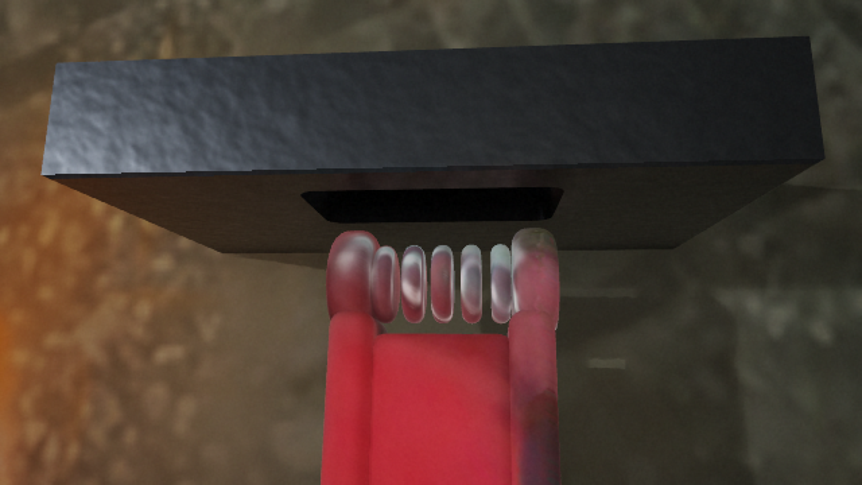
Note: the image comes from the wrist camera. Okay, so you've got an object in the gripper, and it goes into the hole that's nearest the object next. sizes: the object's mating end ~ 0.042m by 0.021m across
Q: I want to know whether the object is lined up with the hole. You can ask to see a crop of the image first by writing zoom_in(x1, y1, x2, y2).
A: zoom_in(260, 25, 720, 485)
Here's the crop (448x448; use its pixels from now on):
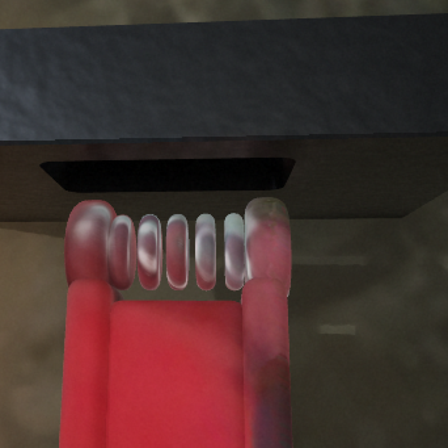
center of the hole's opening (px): (169, 177)
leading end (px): (179, 200)
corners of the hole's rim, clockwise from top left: (34, 161), (298, 156), (282, 190), (68, 192)
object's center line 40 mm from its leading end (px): (177, 409)
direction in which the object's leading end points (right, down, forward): [0.01, -0.97, 0.26]
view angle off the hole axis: 75 deg
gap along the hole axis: 2.8 mm
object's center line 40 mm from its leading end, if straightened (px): (179, 408)
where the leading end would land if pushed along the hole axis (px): (179, 187)
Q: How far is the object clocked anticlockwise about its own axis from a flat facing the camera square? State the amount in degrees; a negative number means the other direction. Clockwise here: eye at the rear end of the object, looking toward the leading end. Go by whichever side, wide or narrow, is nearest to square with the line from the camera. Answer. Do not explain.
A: 5
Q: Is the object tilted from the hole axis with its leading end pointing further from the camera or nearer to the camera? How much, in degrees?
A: further, 4 deg
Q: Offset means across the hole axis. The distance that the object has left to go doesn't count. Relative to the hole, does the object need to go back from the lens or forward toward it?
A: Forward toward the lens, 8.1 mm.
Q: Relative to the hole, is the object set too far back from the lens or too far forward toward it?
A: Too far back from the lens, 8.1 mm.
